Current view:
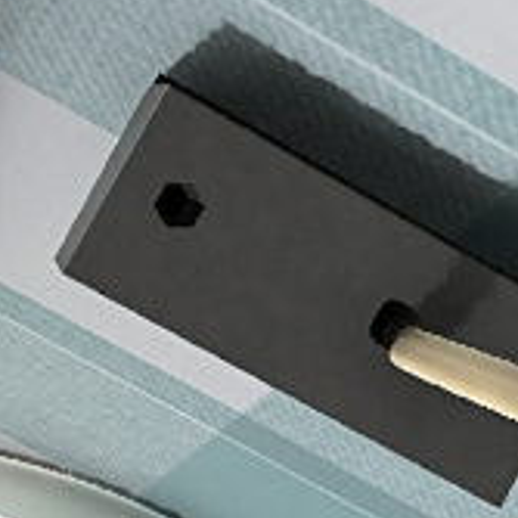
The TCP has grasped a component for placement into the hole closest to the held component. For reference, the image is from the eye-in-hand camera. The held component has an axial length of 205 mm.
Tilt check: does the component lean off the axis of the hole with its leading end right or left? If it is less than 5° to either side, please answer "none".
none

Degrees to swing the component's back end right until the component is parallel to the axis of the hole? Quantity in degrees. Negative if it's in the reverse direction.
-1

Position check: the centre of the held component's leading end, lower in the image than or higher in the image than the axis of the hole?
lower

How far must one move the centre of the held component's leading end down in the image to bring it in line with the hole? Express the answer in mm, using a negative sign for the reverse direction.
-2.6

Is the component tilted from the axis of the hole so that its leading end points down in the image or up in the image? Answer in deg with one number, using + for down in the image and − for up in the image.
+2

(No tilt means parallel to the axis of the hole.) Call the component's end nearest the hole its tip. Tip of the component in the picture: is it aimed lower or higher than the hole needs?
lower
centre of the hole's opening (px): (397, 327)
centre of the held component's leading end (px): (412, 350)
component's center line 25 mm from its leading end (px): (452, 366)
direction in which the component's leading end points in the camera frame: [-0.31, -0.10, 0.95]
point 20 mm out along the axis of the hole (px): (426, 342)
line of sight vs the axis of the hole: 11°

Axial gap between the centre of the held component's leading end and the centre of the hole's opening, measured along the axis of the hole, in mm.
Hard to tell from nearly end-on: about 0 to 13 mm. A side view would help.
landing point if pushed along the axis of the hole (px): (409, 348)
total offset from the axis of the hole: 3.0 mm
